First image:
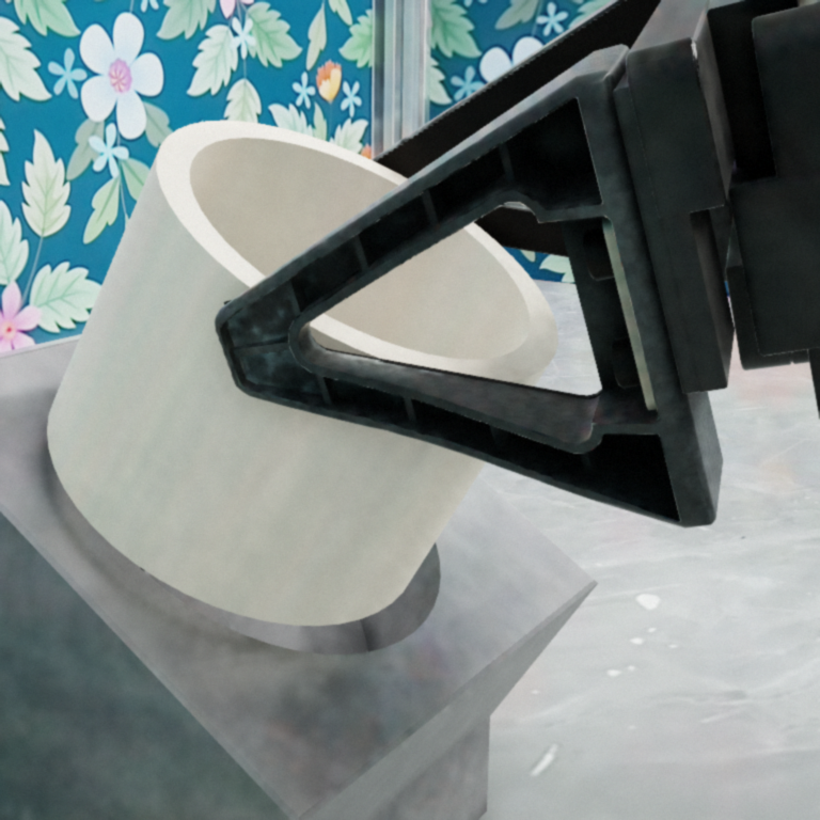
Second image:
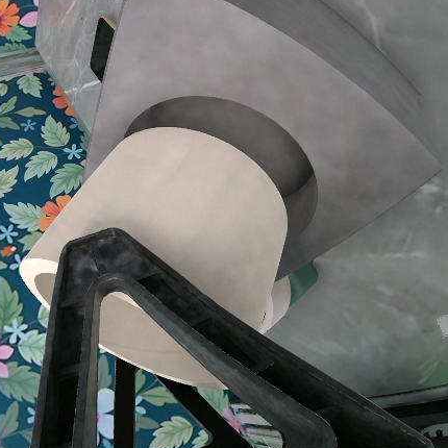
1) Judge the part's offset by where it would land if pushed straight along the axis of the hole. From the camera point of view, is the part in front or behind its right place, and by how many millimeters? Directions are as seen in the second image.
Behind, 9.8 mm
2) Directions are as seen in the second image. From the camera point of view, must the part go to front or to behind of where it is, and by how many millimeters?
To front, 9.8 mm
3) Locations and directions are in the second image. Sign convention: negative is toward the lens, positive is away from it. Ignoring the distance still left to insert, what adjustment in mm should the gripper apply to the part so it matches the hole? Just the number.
-9.8
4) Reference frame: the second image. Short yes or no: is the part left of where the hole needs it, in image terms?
Yes
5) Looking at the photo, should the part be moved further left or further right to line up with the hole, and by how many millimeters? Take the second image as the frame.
Further right, 4.8 mm
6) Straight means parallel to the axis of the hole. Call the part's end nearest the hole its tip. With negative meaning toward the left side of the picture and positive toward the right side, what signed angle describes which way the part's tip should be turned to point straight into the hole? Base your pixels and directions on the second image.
-2°
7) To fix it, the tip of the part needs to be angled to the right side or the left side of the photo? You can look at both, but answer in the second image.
It needs to be angled to the left side.
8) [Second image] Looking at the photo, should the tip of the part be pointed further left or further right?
It should be pointed further left.
